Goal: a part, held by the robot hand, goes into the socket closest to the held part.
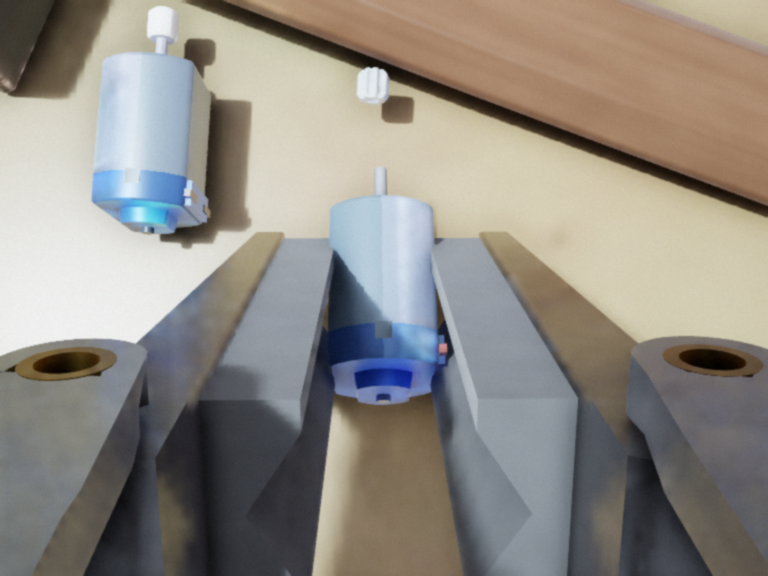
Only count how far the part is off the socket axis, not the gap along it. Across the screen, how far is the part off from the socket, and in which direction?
2 mm to the right
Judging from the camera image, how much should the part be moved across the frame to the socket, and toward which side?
2 mm toward the left
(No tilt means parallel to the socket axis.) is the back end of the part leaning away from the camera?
no
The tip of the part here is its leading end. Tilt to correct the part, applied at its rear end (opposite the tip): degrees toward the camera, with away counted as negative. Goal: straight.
-15°
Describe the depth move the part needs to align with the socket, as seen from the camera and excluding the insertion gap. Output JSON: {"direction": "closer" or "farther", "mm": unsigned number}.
{"direction": "farther", "mm": 9}
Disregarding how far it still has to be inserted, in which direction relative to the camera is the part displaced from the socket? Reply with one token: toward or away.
toward
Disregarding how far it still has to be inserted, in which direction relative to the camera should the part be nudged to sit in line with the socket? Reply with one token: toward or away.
away
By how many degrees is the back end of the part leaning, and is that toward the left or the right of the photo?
3°, toward the right.
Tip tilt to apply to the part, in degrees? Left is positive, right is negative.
-3°
